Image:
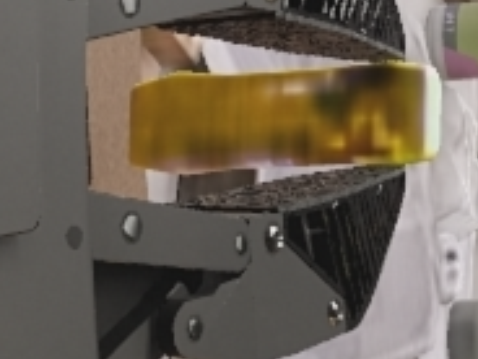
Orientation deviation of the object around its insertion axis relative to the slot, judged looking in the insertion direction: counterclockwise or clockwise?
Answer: clockwise

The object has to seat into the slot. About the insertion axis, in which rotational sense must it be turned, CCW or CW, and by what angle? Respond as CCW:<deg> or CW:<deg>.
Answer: CCW:6

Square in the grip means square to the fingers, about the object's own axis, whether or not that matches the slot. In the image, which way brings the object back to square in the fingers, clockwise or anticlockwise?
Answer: anticlockwise

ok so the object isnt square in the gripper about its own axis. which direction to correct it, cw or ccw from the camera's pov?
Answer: ccw

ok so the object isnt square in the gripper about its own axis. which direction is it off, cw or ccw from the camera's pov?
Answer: cw

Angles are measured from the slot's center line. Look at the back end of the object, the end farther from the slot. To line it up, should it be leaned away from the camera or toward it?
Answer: Away

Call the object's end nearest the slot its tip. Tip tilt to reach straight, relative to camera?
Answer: 11° toward the camera.
